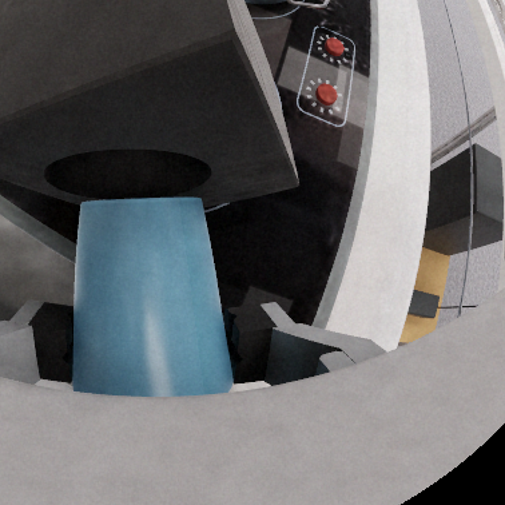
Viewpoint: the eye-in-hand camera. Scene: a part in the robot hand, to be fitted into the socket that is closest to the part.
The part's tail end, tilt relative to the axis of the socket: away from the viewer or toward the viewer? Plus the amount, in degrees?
10 degrees away
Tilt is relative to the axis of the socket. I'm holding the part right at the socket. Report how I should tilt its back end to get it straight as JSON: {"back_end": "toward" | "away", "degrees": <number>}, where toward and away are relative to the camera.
{"back_end": "toward", "degrees": 10}
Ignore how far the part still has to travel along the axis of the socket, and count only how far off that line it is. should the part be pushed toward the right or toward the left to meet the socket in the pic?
toward the left
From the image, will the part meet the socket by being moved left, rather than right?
Yes
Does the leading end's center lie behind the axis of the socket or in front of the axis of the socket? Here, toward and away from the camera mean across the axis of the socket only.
Behind
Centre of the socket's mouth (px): (127, 180)
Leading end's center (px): (141, 202)
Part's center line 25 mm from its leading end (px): (146, 294)
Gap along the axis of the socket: 3.4 mm
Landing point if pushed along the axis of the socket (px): (140, 189)
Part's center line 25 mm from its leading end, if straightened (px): (146, 296)
